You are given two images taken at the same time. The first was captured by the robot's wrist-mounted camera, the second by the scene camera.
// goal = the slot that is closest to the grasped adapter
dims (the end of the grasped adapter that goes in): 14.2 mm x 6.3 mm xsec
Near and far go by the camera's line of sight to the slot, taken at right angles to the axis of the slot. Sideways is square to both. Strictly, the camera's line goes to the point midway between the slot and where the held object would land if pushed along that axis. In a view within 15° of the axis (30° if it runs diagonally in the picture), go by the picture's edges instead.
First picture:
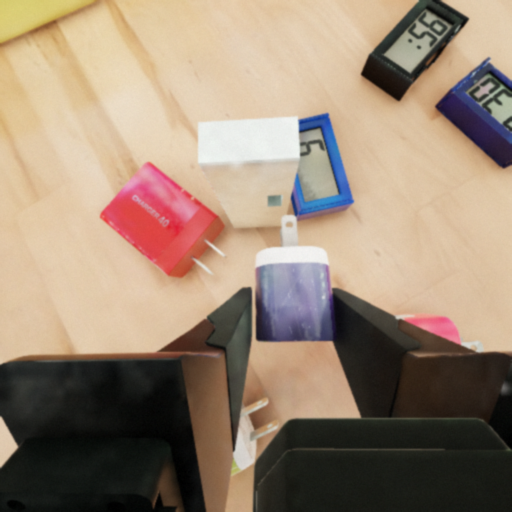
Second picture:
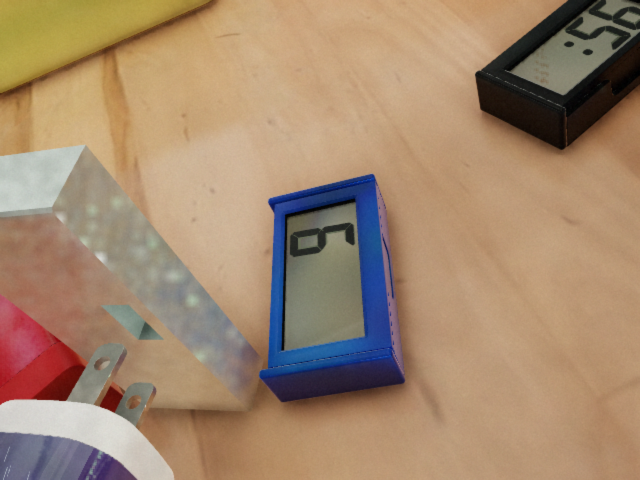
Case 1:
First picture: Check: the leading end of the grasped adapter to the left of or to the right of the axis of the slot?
Right
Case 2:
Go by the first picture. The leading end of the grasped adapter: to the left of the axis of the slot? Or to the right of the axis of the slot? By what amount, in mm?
Right, 5 mm
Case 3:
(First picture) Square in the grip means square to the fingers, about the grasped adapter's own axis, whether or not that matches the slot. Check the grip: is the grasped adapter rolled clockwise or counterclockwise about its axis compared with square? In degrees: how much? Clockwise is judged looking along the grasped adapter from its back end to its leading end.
0°
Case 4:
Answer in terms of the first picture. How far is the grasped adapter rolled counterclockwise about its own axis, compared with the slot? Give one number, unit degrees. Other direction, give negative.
-1
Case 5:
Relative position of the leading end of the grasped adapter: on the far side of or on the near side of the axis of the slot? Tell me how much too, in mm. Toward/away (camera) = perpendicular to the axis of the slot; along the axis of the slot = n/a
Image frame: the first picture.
Near side, 2 mm
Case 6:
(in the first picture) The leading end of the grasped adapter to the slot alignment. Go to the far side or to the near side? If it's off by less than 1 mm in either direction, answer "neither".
Far side
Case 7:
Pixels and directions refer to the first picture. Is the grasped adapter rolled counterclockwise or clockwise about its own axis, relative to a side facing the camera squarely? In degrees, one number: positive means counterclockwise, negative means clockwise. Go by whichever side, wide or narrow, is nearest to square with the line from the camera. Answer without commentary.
-6
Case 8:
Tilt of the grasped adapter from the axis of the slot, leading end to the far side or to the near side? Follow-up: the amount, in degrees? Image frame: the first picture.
Far side, 10°
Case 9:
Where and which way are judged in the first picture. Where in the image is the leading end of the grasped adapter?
x=287, y=221
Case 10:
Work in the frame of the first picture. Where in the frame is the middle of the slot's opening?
x=274, y=201
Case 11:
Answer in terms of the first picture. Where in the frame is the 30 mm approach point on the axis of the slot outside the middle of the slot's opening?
x=277, y=264
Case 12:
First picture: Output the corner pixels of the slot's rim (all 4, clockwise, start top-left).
x=267, y=195, x=283, y=194, x=281, y=206, x=267, y=206
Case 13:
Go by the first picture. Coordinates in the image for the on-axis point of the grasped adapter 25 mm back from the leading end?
x=290, y=275
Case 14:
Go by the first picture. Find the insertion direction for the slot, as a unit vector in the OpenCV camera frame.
[-0.03, -0.99, 0.14]
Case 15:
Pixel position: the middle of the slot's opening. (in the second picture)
x=133, y=323
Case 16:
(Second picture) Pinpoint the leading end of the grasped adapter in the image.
x=130, y=365
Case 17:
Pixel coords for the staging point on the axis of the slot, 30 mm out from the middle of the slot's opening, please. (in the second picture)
x=78, y=465
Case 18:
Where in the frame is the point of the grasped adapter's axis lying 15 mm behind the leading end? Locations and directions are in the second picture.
x=94, y=434
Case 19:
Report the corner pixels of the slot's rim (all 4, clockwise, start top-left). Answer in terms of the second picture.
x=100, y=305, x=128, y=304, x=164, y=339, x=138, y=339
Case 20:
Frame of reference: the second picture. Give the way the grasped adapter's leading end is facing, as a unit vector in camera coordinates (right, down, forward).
[0.22, -0.68, 0.70]
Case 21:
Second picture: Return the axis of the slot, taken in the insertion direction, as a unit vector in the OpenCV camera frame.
[0.16, -0.80, 0.58]
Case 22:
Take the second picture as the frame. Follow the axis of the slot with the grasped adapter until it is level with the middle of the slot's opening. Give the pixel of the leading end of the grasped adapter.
x=148, y=317
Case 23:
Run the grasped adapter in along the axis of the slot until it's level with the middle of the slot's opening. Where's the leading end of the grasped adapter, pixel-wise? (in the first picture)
x=286, y=198
